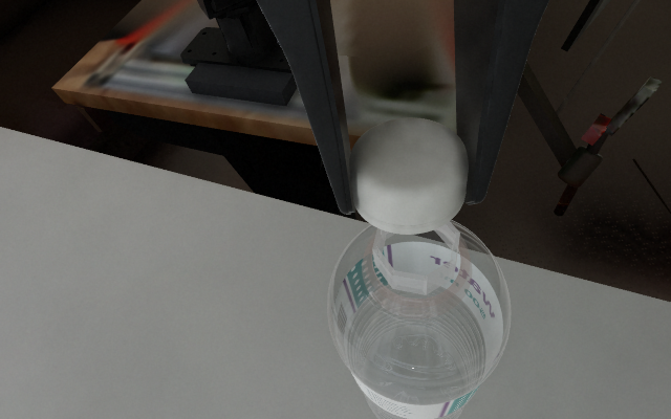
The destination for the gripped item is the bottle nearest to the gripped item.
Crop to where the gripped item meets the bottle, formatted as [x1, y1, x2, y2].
[270, 140, 470, 340]
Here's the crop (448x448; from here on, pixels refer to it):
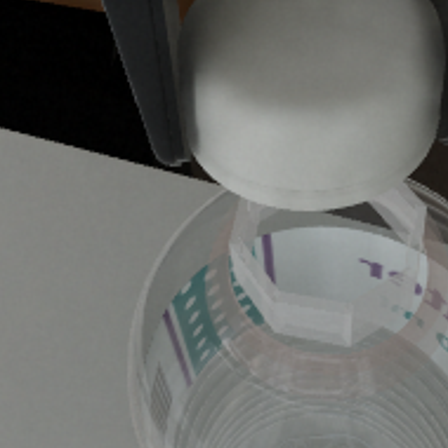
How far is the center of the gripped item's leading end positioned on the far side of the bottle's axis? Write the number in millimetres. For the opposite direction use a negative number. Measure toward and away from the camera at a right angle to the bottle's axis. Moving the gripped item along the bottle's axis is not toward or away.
8.7
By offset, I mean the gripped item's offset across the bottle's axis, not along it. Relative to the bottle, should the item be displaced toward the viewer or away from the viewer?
Toward the viewer
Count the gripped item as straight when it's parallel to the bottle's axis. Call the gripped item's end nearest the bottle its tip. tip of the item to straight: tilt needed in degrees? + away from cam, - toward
+3.9°
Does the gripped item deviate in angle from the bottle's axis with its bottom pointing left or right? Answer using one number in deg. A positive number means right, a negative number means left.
-0.3
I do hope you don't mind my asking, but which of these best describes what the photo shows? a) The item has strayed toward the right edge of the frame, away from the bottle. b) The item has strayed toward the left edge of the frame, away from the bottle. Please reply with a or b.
b
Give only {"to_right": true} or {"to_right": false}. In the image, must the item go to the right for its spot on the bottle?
{"to_right": true}
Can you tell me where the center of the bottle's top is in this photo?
(326, 224)
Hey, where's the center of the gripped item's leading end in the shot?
(307, 106)
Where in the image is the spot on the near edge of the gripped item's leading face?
(307, 211)
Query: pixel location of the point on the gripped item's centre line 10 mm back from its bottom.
(307, 44)
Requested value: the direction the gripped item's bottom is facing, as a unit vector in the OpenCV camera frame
[0.14, 0.61, 0.78]
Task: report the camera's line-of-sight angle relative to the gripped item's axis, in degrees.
40.4°
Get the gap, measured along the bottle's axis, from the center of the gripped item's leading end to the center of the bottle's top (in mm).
11.7 mm
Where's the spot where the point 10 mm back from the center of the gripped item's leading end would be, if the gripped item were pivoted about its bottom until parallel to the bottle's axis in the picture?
(306, 49)
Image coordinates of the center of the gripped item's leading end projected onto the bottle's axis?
(327, 171)
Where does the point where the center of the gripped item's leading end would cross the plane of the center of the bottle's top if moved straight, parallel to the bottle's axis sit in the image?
(308, 163)
